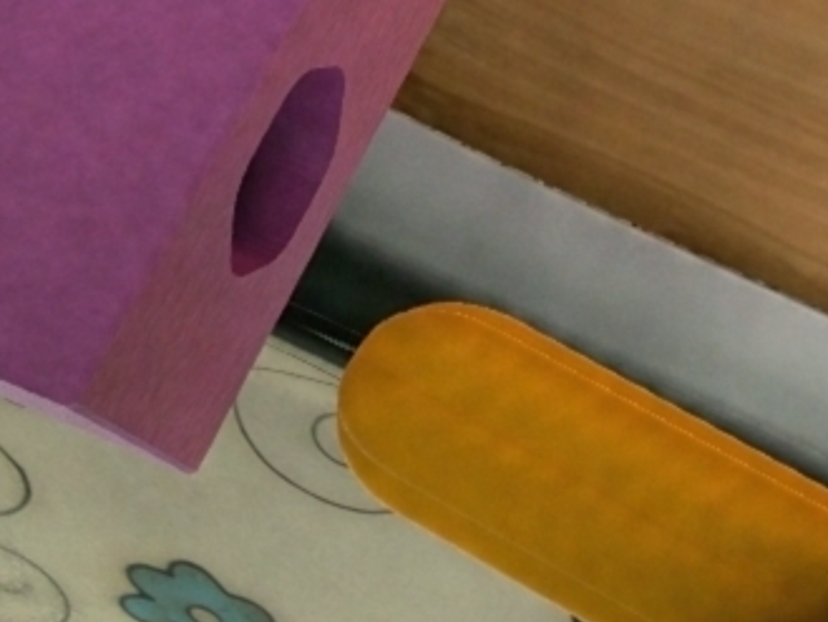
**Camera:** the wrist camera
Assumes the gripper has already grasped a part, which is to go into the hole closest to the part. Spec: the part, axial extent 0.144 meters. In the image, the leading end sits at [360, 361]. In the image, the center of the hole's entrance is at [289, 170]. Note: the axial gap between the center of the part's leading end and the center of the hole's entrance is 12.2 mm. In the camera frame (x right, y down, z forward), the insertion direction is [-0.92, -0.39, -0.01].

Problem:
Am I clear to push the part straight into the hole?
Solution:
No. Swing the part's back end 6° toward the top of the picture and 8° to the far side, pivoting on its leading end. Shift the part 11.5 mm toward the top of the picture and 3.8 mm to the far side. Then guide it straight in.
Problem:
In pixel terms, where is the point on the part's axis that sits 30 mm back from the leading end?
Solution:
[703, 552]
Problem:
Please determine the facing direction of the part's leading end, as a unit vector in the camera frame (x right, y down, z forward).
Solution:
[-0.88, -0.46, 0.14]
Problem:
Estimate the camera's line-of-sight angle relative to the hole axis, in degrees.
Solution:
72°
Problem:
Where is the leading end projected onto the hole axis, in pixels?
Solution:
[430, 229]
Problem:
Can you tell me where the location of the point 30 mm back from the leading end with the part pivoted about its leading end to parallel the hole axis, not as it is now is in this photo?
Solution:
[722, 511]
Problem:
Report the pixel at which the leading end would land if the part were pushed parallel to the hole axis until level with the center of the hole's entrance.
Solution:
[212, 299]
